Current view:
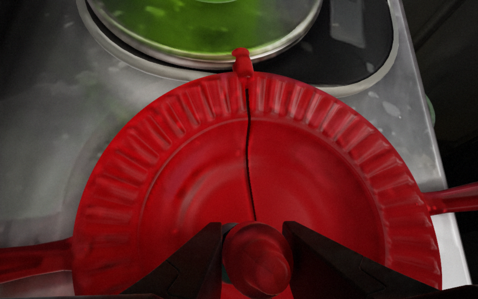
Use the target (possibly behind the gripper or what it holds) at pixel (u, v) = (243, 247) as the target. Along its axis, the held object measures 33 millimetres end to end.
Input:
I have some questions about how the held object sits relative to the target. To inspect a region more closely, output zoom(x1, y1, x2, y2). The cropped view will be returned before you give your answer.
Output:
zoom(180, 169, 310, 299)
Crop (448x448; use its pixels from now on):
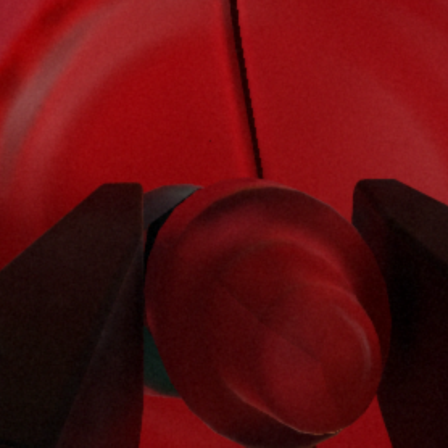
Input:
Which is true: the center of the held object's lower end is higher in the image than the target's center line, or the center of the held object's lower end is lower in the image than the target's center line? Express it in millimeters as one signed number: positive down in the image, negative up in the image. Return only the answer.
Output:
2.5
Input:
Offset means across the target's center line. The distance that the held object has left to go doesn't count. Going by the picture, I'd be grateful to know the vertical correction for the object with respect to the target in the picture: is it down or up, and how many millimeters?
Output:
Up, 2.5 mm
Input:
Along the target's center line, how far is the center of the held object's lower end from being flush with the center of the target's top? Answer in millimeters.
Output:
Can't tell exactly from nearly end-on: about 1 to 14 mm. A side view would settle it.
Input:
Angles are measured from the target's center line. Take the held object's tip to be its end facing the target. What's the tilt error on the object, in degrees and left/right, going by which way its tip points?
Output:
4.7° right
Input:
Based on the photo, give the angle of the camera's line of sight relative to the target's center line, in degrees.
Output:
10.9°
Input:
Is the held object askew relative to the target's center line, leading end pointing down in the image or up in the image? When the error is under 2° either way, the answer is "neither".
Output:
up
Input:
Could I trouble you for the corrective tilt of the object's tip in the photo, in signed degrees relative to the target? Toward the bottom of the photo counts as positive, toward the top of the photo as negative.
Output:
+12.0°
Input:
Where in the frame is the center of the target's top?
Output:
(219, 269)
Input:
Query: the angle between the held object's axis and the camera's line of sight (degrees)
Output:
9.8°
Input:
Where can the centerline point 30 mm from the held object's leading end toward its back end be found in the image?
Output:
(294, 350)
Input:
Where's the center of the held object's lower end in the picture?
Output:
(248, 290)
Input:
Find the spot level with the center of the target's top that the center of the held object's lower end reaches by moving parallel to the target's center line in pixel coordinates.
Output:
(239, 294)
